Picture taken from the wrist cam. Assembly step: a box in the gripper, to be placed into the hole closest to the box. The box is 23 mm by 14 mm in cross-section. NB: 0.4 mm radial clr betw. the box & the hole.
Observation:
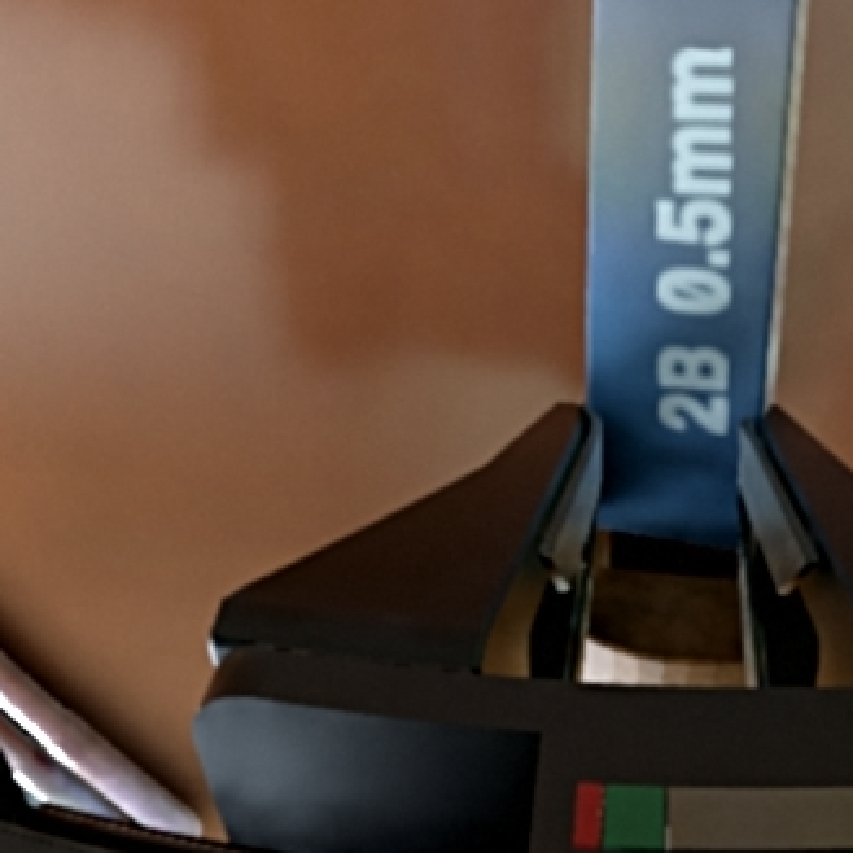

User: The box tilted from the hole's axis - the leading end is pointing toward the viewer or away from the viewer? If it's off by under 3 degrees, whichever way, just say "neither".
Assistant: neither
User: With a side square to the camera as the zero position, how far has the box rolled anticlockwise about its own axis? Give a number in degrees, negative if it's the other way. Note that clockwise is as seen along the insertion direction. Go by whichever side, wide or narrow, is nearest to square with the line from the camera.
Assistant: -10
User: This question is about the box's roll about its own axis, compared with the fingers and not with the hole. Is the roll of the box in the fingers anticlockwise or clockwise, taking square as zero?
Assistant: Clockwise
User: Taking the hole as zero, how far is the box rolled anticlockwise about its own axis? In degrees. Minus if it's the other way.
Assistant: -8
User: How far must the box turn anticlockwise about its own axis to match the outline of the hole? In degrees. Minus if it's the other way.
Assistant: 8
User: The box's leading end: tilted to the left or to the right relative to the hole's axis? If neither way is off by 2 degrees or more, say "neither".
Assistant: neither
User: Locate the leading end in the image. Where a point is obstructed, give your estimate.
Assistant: (677, 511)
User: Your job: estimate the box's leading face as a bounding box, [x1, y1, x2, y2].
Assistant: [584, 470, 765, 555]
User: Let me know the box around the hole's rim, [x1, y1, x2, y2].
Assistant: [598, 503, 772, 581]
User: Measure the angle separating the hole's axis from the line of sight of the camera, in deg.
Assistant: 51 degrees
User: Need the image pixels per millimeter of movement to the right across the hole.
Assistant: 7.0
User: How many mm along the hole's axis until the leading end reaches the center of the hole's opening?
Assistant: 5 mm
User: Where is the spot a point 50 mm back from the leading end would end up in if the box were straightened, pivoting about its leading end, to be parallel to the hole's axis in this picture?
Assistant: (699, 187)
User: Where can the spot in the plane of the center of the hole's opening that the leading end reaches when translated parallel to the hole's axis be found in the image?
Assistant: (675, 538)
